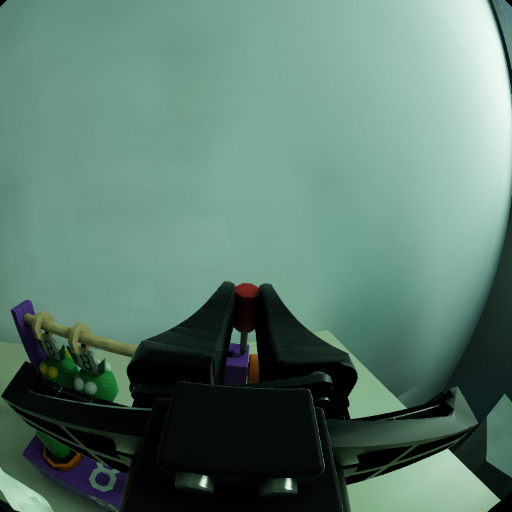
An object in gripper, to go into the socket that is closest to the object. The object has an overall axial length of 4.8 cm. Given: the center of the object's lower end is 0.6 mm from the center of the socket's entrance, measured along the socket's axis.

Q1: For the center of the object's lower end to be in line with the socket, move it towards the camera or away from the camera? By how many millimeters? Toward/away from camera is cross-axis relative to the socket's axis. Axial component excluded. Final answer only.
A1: 0.3 mm away

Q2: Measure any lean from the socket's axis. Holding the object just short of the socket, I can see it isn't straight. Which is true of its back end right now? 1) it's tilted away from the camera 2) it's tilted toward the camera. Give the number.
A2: 2

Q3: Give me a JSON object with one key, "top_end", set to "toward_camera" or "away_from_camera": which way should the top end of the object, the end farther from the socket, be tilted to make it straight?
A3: {"top_end": "away_from_camera"}

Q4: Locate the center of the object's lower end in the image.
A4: (242, 353)

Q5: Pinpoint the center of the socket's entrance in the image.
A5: (228, 353)

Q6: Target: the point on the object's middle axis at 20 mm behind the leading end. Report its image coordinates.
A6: (244, 330)

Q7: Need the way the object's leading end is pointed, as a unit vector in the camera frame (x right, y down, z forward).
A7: [-0.08, 0.89, 0.44]

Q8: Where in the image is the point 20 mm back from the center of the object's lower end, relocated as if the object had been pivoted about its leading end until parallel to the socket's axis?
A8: (245, 327)

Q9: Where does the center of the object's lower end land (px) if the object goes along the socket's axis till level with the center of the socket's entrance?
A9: (242, 354)

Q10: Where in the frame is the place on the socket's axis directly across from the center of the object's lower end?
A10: (228, 352)
